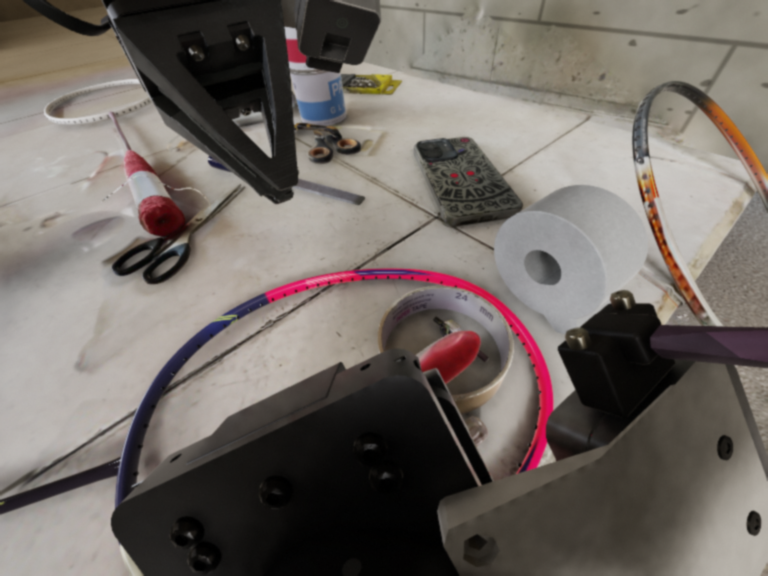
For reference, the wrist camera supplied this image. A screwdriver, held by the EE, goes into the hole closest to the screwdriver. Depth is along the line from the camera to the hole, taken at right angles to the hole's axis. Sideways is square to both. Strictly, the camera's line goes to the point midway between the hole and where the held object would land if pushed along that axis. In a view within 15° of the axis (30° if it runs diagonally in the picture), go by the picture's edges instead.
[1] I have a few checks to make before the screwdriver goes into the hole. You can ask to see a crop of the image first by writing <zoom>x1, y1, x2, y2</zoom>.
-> <zoom>430, 170, 700, 440</zoom>
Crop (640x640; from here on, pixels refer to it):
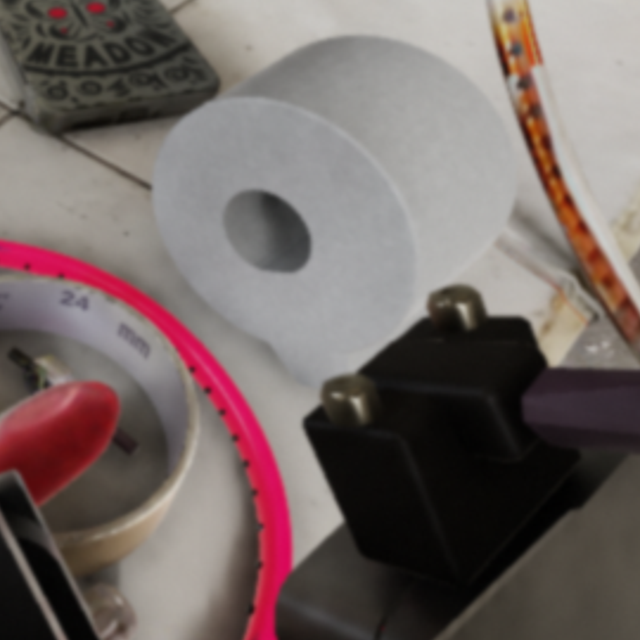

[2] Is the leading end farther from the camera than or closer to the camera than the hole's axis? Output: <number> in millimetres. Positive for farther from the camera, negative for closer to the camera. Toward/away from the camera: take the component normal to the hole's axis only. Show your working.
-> Leading end at (111, 393), hole at (265, 233)
Gap along the axis ≈ 69.2 mm
Pushed straight in, it lands at (295, 255)
Its miss has a component of 7.6 px closer to the camera
Scale that way ≈ 2.85 px/mm
Offset = 7.6 / 2.85 = 2.7 mm
Answer: -2.7

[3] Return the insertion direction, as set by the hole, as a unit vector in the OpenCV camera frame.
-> [0.81, -0.48, 0.35]

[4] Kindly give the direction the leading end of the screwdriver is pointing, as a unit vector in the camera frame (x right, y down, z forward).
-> [0.83, -0.48, 0.29]

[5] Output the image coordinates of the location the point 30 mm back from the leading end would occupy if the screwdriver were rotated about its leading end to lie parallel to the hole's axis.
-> (15, 466)
